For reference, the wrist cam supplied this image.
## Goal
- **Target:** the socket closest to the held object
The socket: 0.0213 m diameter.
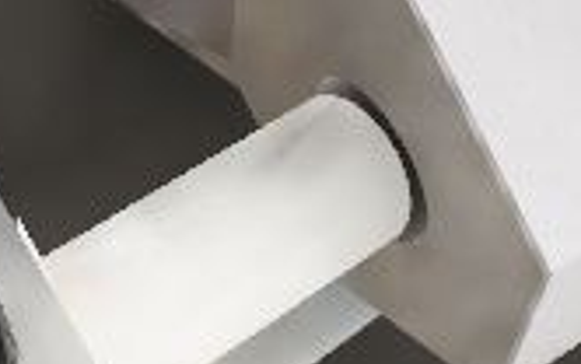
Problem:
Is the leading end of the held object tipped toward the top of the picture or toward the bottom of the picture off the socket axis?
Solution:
Up
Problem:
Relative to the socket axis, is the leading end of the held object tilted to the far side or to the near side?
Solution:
Far side
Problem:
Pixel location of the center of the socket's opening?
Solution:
(370, 162)
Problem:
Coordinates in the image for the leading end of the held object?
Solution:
(355, 167)
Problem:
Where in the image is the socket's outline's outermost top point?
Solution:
(323, 80)
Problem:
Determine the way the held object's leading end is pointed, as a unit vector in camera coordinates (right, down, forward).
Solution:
[0.67, -0.48, 0.57]
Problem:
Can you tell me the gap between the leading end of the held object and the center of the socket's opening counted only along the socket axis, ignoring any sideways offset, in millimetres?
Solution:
1.6 mm
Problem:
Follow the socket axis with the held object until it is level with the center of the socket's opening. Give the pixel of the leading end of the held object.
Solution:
(366, 160)
